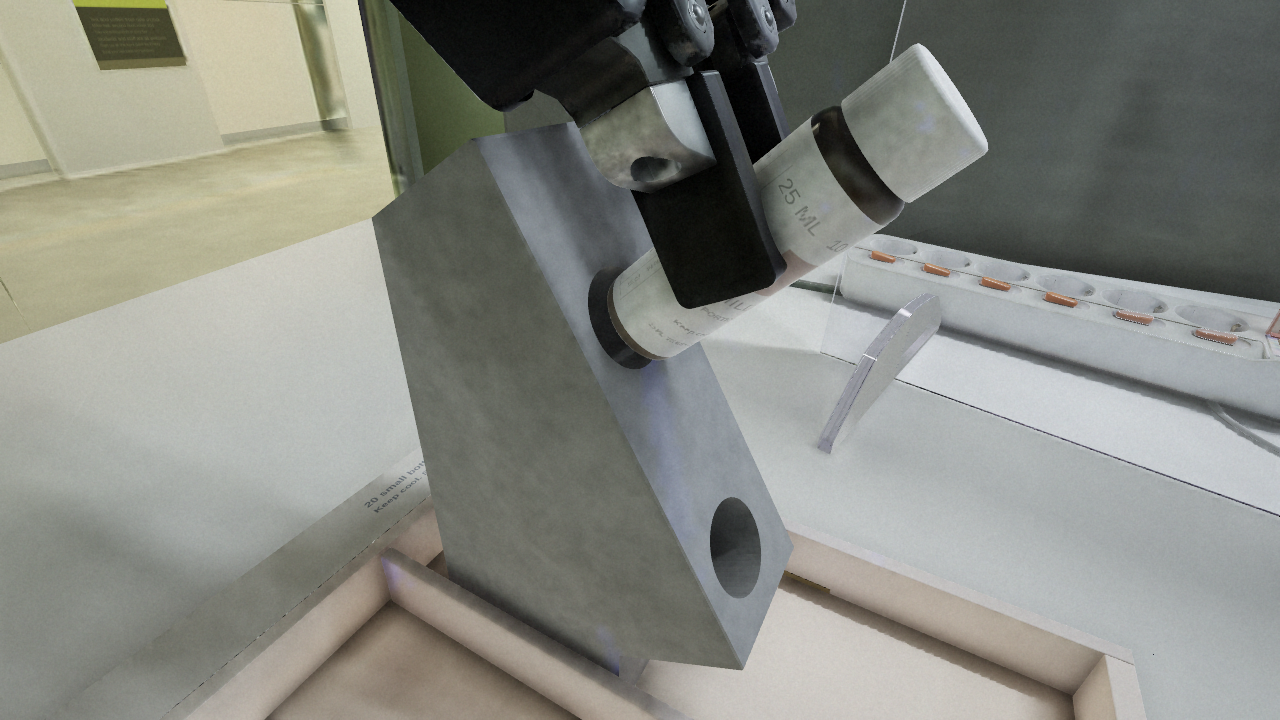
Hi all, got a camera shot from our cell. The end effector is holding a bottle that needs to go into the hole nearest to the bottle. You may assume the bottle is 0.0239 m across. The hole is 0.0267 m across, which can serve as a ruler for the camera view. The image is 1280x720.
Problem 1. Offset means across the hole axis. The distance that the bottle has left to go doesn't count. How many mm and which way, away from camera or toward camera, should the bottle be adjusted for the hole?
1 mm toward the camera.
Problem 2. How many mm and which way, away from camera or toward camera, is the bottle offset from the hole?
1 mm away from the camera.
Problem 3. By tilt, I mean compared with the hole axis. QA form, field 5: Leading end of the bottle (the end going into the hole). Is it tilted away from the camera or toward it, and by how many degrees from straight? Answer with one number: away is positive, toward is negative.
3°
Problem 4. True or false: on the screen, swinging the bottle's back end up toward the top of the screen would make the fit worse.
True
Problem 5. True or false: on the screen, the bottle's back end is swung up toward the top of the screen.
True
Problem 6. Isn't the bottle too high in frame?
No
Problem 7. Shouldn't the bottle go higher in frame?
Yes
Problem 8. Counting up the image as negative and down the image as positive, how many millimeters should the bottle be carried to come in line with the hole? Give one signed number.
-2 mm
